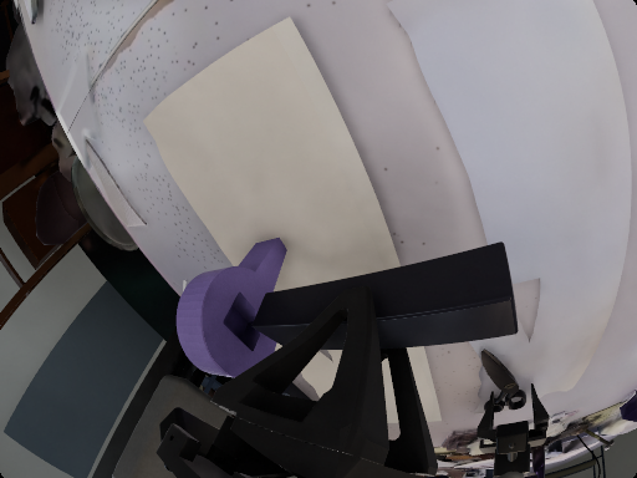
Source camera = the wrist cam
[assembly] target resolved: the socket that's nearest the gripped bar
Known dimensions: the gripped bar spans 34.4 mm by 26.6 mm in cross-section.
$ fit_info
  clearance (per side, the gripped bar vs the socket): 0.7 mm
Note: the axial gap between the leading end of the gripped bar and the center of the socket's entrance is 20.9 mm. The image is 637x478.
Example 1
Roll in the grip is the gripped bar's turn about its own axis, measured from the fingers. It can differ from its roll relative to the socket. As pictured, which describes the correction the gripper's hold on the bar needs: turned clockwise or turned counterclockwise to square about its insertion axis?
It needs to be turned clockwise.

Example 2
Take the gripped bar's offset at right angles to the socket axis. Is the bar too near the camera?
No

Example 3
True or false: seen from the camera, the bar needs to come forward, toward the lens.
True

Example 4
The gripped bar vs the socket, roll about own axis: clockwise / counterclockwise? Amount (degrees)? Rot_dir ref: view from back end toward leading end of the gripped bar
8° counterclockwise

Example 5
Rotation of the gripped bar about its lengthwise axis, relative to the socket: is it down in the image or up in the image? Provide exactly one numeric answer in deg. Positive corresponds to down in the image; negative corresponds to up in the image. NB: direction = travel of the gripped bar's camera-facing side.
8

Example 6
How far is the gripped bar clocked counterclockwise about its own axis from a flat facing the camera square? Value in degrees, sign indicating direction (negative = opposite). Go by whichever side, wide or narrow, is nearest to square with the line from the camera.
-30

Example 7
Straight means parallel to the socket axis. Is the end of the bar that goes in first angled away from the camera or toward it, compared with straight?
away

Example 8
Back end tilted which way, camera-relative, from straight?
Toward the camera.
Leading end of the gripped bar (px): (275, 321)
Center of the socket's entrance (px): (246, 322)
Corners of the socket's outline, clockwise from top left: (239, 290), (265, 321), (253, 352), (222, 322)
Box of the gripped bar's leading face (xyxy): [250, 292, 297, 349]
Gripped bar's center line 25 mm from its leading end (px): (301, 320)
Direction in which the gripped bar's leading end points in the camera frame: [-0.75, 0.25, 0.61]
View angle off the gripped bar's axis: 40°
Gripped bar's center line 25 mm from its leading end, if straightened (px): (307, 319)
